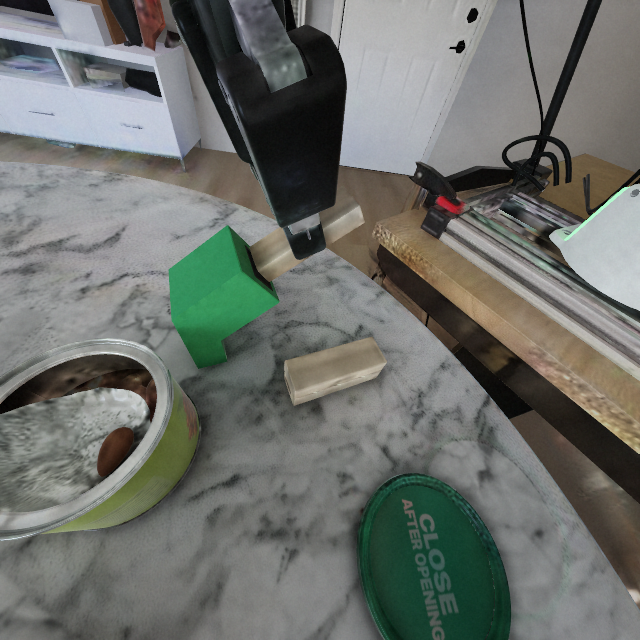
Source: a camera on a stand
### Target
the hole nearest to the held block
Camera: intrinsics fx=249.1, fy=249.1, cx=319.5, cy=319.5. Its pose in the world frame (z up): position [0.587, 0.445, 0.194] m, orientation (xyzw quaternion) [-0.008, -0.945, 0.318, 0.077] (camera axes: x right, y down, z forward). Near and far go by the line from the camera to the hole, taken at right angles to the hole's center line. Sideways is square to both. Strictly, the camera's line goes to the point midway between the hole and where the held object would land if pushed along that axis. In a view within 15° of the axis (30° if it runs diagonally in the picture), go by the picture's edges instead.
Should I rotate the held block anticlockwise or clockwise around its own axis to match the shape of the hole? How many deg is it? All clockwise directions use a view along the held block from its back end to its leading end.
clockwise, 1 degree
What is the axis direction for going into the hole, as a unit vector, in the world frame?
[0.78, 0.25, -0.57]
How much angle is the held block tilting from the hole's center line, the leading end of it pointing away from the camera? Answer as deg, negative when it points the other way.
-2
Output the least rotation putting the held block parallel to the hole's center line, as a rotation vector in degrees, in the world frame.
[-1, 3, 0]
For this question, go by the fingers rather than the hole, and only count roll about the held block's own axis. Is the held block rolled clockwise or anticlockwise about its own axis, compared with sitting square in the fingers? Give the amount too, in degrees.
anticlockwise, 1 degree
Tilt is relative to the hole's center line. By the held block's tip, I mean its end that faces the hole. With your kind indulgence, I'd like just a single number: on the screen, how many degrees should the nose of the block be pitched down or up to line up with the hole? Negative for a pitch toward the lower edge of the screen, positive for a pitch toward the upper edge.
-2°
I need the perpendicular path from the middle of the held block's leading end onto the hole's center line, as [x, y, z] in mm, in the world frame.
[-0.9, 2.1, -0.2]
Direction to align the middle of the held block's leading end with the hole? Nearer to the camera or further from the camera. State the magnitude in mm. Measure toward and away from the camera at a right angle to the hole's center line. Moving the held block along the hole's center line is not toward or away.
Hard to tell from this view: somewhere between 9.0 mm nearer and 2.0 mm further. A closer look or another angle would help.
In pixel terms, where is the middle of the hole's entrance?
(258, 268)
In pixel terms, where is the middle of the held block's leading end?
(258, 264)
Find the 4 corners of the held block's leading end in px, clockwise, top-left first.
(248, 246), (260, 259), (269, 282), (257, 271)
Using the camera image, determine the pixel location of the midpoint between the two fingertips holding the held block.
(304, 239)
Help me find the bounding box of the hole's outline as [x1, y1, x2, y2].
[246, 247, 271, 288]
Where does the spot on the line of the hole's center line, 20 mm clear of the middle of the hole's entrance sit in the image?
(282, 251)
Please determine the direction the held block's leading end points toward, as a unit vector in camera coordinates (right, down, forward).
[-0.86, 0.50, 0.14]
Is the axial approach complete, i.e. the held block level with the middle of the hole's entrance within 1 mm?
yes
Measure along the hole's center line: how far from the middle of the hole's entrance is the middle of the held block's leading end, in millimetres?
0.9 mm
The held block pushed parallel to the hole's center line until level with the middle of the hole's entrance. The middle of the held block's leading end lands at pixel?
(257, 265)
